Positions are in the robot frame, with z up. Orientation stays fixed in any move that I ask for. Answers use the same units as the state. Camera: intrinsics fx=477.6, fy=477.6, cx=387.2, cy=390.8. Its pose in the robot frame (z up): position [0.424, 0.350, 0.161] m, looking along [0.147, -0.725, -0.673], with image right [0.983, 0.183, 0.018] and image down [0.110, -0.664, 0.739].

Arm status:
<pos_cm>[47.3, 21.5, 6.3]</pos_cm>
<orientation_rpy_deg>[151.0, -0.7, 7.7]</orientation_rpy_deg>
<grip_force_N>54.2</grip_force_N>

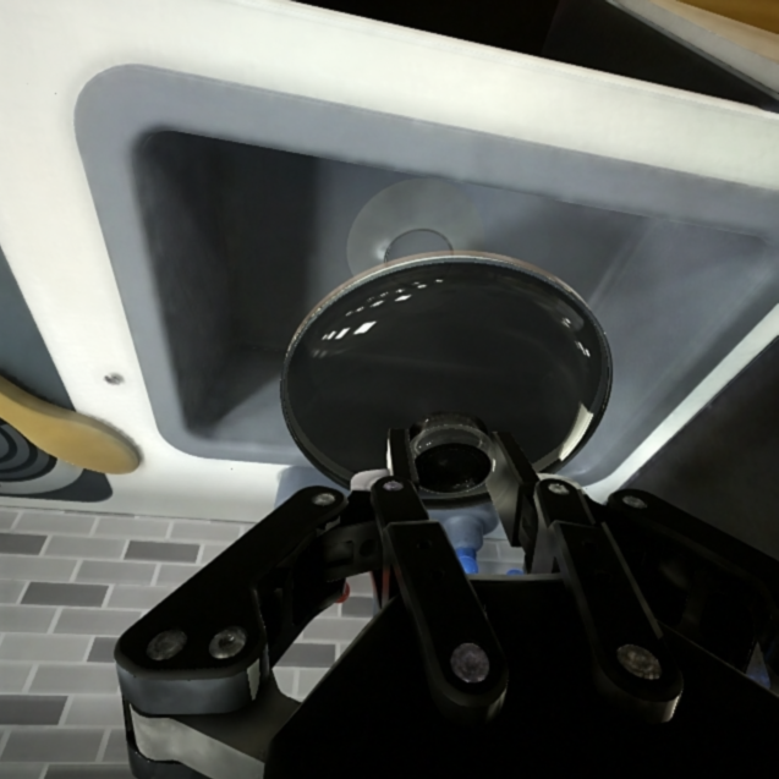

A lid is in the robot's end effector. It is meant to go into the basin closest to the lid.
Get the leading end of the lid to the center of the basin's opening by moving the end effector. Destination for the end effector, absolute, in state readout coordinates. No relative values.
[47.5, 20.9, 3.6]
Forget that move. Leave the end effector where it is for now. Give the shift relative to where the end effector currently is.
[0.0, 0.0, 0.0]
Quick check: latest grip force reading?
54.2 N
